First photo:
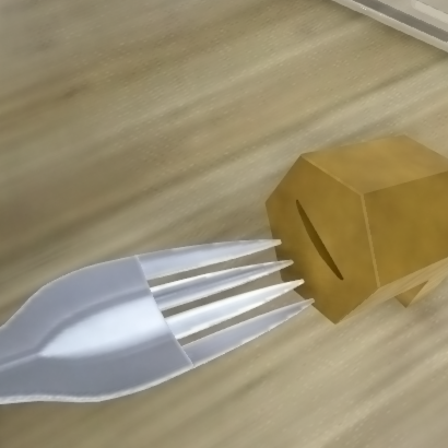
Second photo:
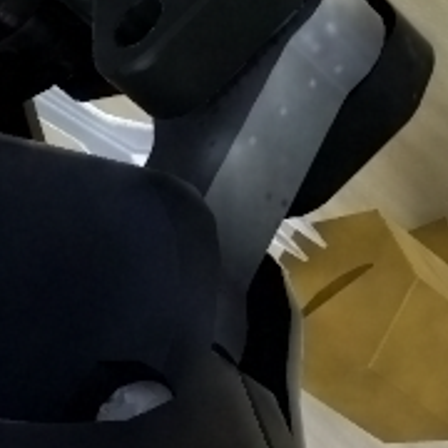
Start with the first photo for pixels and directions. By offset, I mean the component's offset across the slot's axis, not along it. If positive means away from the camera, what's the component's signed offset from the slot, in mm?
+6.0 mm

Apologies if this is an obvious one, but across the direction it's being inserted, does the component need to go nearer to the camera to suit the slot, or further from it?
nearer

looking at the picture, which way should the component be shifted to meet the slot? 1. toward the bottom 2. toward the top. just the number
2

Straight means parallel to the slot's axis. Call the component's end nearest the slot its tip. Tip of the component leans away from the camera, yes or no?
Yes

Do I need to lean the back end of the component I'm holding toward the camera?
No.

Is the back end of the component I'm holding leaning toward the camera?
Yes.

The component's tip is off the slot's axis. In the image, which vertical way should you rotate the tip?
Up

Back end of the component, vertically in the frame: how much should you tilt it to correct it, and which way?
1.7°, down
